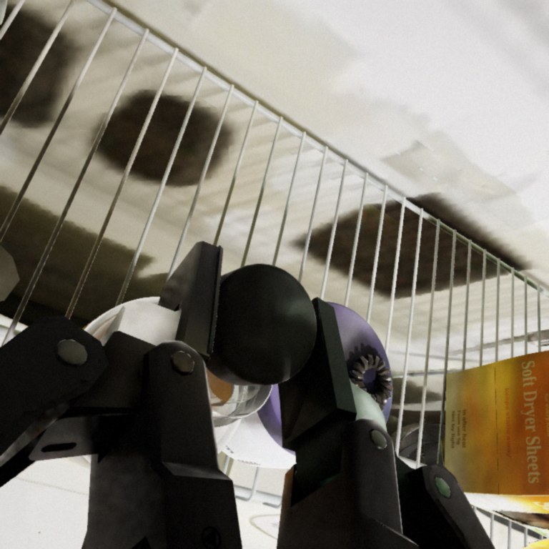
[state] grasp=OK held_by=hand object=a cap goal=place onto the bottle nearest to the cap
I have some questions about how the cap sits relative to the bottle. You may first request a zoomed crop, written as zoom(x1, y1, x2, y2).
zoom(100, 200, 380, 480)
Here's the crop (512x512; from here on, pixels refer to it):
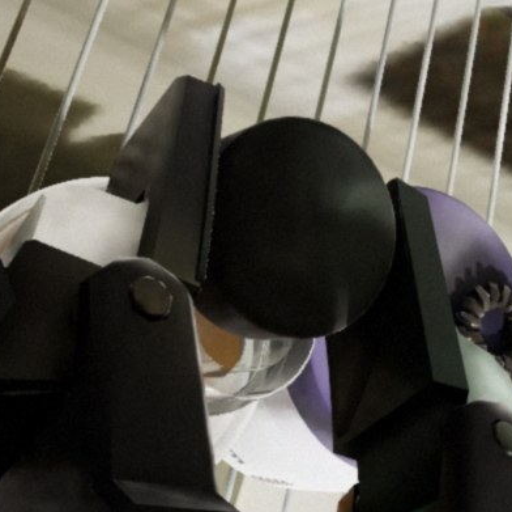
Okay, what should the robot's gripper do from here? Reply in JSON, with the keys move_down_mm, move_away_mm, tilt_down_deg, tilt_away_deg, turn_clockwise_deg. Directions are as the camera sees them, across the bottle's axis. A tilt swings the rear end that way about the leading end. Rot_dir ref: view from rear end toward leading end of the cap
{"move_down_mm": 11.6, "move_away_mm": 0.9, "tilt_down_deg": -2, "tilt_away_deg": 4, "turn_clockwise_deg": 0}
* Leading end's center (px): (264, 233)
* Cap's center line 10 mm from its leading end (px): (297, 226)
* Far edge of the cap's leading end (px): (351, 217)
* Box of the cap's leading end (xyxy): [165, 131, 352, 340]
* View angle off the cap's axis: 27°
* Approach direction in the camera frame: [-0.54, 0.23, 0.81]
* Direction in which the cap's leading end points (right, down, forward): [-0.50, 0.19, 0.85]
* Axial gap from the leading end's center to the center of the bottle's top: 10 mm
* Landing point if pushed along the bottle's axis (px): (233, 242)
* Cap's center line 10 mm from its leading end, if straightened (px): (301, 222)
